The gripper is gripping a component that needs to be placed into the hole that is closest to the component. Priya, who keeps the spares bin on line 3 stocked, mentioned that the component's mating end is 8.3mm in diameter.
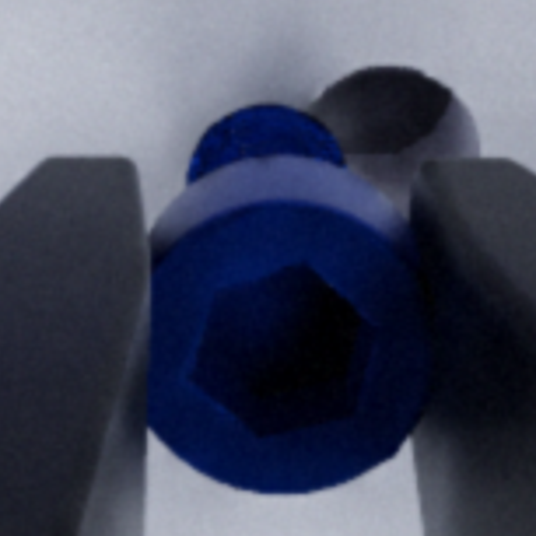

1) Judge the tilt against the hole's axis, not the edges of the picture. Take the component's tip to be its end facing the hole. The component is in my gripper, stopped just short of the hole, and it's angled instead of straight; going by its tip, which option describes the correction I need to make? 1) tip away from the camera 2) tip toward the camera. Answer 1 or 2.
2

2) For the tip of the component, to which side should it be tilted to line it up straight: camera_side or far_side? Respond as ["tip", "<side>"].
["tip", "camera_side"]

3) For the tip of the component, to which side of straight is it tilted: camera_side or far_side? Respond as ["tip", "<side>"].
["tip", "far_side"]

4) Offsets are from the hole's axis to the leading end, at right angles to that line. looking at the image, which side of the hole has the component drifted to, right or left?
left

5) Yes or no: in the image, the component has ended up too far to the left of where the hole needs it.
Yes
